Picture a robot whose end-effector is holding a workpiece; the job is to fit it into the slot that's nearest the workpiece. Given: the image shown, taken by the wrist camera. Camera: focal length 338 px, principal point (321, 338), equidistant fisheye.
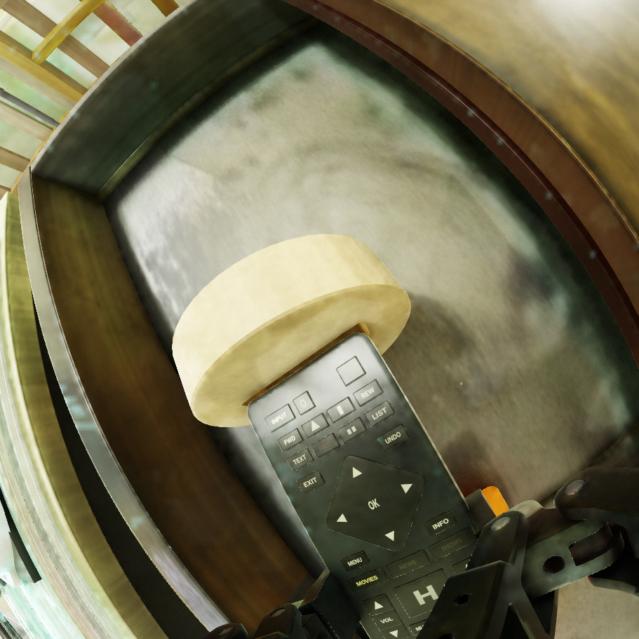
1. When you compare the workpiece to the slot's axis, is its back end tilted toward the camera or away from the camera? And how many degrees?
away, 3 degrees
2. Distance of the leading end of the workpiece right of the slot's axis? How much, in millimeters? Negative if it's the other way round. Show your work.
Leading end at (307, 370), slot at (309, 370)
Gap along the axis ≈ 1.5 mm
Pushed straight in, it lands at (306, 367)
Its miss has a component of 1.1 px left
Scale that way ≈ 2.66 px/mm
Offset = 1.1 / 2.66 = 0.4 mm
Final answer: -0.4
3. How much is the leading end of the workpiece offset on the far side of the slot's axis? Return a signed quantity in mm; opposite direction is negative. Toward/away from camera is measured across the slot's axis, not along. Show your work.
Leading end at (307, 370), slot at (309, 370)
Gap along the axis ≈ 1.5 mm
Pushed straight in, it lands at (306, 367)
Its miss has a component of 4.2 px toward the camera
Scale that way ≈ 0.92 px/mm
Offset = 4.2 / 0.92 = 4.6 mm
Final answer: -4.6
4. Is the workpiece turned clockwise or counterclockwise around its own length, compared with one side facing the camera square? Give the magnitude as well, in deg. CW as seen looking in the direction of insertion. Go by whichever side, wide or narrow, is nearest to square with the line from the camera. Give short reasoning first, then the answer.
Across its leading end, its midline runs from (258, 402) to (363, 333)
Square to the camera, that would run from (250, 401) to (365, 339)
So it's rolled about 18° counterclockwise
Final answer: counterclockwise, 18 degrees
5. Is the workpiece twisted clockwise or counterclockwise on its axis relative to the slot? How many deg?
0 degrees
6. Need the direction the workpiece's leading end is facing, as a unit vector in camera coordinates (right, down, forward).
[-0.47, -0.81, 0.35]
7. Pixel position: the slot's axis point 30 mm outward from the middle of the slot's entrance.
(347, 439)
